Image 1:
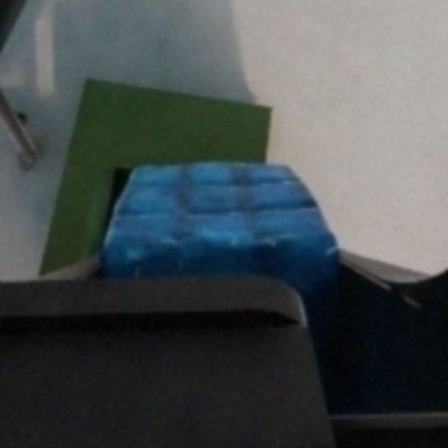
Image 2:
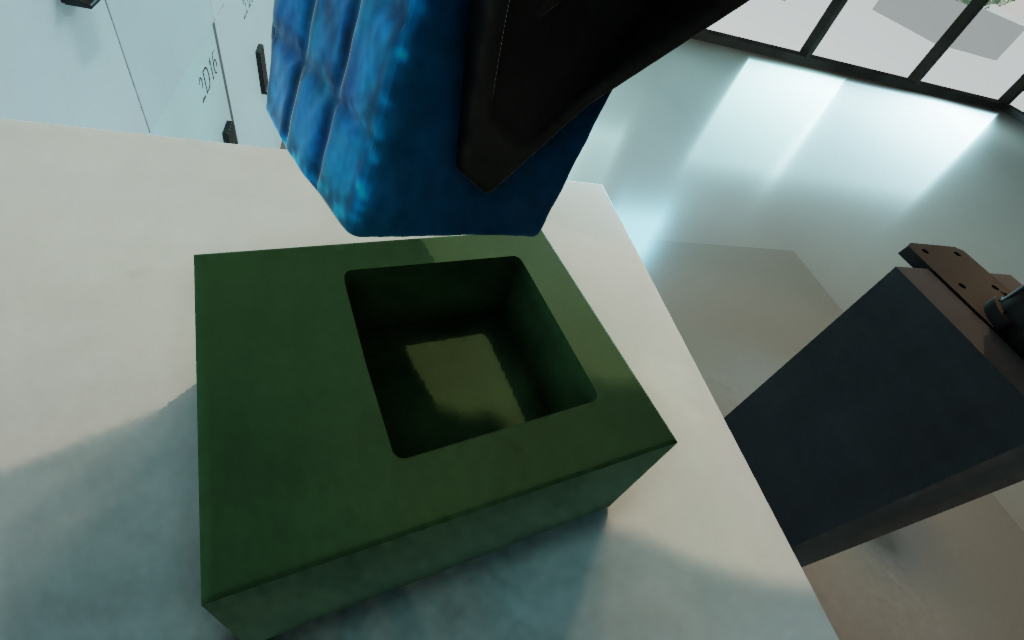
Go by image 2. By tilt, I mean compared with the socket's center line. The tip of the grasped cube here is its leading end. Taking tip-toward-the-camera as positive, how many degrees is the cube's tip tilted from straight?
13 degrees
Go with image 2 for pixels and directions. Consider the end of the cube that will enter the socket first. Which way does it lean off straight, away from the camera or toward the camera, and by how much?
Toward the camera, 13°
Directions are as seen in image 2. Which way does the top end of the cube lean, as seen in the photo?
Right
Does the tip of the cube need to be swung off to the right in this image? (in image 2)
Yes.
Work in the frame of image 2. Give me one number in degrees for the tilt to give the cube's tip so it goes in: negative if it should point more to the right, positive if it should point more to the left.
-10°
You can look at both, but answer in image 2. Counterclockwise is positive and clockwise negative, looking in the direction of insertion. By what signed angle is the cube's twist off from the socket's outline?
+10°
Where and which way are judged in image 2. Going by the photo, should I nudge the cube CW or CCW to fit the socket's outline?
Nudge it 10° CW.
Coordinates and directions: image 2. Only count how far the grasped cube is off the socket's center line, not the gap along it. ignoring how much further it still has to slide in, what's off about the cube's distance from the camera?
it's too far
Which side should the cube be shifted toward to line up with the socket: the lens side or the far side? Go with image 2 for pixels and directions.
the lens side
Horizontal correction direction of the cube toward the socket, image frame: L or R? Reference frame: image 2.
R
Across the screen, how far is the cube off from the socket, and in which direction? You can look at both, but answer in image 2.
25.6 mm to the left
